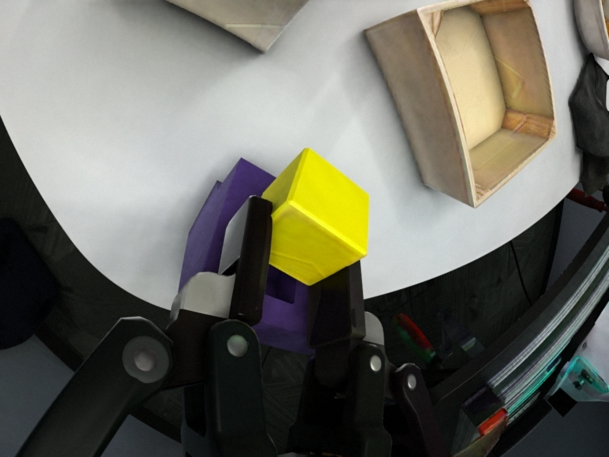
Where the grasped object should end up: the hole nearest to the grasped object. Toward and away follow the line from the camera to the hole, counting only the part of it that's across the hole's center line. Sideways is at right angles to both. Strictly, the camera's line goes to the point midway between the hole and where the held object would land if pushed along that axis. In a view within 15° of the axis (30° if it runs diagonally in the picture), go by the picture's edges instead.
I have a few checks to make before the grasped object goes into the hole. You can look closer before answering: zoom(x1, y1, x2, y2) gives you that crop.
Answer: zoom(190, 150, 360, 320)
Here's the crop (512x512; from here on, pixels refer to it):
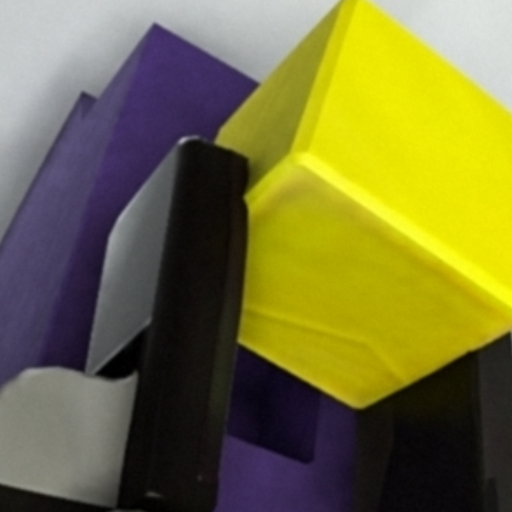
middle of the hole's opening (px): [229, 331]
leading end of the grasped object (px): [285, 268]
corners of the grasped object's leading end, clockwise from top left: [217, 130], [392, 247], [359, 415], [147, 293]
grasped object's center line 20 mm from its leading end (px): [385, 190]
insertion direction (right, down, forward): [-0.60, 0.45, 0.66]
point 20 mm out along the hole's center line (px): [314, 269]
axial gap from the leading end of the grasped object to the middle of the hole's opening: 14.0 mm
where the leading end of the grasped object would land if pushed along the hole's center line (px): [228, 310]
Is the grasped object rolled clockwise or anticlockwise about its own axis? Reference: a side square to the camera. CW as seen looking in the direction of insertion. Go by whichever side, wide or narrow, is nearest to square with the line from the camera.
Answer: anticlockwise
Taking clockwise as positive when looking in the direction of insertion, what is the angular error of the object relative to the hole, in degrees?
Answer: 7°
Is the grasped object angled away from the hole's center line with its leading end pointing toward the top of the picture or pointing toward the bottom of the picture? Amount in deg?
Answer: 0°
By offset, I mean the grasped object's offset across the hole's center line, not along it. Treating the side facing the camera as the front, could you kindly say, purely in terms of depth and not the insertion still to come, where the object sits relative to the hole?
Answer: Behind it
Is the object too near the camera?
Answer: No
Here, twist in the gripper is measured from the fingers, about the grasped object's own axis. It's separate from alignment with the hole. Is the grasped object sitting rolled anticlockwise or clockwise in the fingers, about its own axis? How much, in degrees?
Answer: 12° clockwise
